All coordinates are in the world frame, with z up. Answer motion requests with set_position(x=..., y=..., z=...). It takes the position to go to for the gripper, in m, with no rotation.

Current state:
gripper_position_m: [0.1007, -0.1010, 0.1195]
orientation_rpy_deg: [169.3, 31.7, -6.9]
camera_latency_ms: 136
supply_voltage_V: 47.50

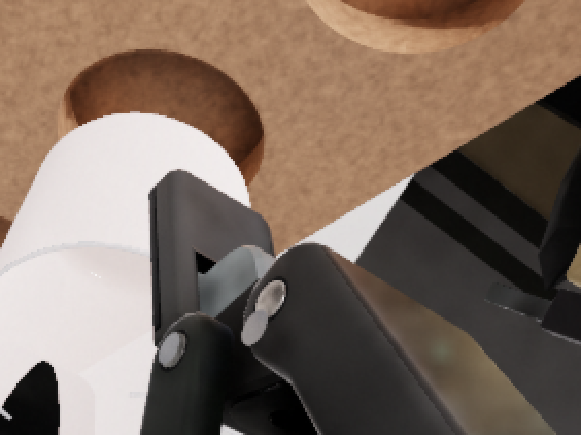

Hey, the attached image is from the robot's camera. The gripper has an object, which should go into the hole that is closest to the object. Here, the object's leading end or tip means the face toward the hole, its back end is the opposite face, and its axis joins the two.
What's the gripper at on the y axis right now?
-0.1010
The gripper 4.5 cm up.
set_position(x=0.1007, y=-0.1010, z=0.1645)
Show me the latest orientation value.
[169.3, 31.7, -6.9]
